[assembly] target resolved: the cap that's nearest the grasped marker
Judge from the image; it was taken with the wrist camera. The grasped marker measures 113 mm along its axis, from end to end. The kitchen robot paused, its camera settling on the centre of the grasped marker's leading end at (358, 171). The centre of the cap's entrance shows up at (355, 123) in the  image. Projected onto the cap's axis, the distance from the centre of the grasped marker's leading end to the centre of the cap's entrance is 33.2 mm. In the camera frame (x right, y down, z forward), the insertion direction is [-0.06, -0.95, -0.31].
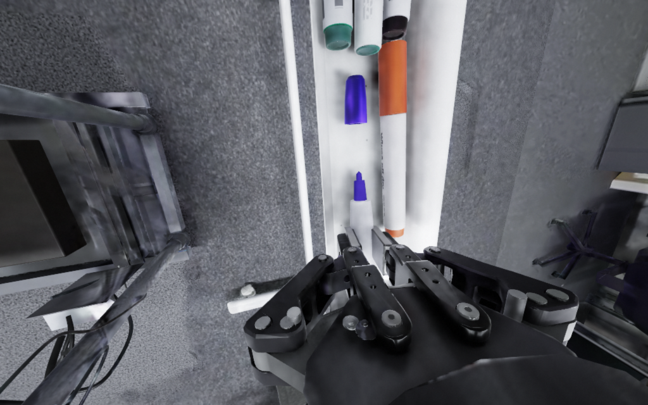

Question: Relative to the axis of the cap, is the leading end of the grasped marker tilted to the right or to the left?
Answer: left

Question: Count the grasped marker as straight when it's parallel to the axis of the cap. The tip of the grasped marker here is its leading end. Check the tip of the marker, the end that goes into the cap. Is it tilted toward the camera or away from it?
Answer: Away from it

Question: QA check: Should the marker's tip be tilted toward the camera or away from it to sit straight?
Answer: The tip should be tilted 8.3° toward the camera.
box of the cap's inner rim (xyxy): [346, 123, 364, 124]
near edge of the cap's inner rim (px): (355, 123)
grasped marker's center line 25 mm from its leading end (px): (360, 203)
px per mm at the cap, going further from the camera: 0.1
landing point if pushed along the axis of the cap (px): (358, 123)
